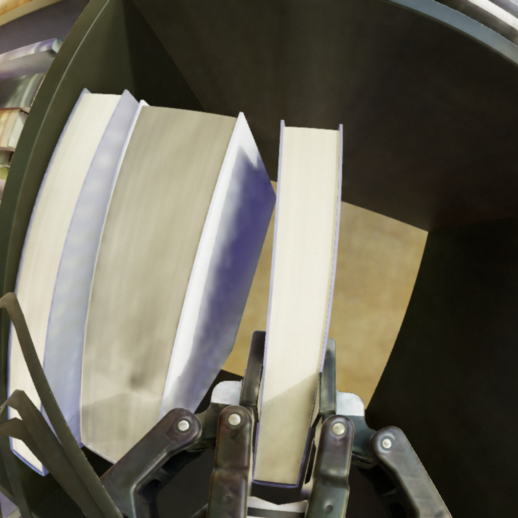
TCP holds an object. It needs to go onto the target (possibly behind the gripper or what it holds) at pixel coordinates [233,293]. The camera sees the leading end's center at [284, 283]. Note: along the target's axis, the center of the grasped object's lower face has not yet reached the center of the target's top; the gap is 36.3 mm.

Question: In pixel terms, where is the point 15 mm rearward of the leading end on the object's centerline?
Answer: [303, 285]
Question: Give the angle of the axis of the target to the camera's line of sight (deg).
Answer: 81
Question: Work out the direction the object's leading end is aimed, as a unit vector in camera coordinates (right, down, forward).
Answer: [-0.98, -0.09, 0.16]
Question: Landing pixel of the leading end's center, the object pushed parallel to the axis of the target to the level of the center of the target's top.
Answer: [240, 270]
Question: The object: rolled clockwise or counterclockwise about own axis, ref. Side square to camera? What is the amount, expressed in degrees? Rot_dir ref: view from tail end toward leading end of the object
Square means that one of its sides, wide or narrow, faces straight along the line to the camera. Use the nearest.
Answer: 10° counterclockwise
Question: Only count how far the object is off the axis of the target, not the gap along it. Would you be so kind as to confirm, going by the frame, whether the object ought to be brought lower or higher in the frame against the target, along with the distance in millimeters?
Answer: Lower, 19.6 mm
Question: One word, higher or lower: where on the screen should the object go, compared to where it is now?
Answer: lower
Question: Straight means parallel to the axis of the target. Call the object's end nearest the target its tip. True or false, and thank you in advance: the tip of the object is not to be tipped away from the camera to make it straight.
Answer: True
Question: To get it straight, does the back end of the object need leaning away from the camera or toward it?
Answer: Away from the camera
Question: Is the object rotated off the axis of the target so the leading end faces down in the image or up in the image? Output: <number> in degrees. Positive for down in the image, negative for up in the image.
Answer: 12
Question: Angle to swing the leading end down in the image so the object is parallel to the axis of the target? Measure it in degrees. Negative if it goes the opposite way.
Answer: -12
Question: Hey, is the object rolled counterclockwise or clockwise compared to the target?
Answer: Counterclockwise
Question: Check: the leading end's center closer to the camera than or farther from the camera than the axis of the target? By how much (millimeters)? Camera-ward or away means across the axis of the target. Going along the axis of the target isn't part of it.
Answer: Hard to tell from this view: somewhere between 18.0 mm closer and 5.0 mm farther. I'd look again from closer, or from another side.
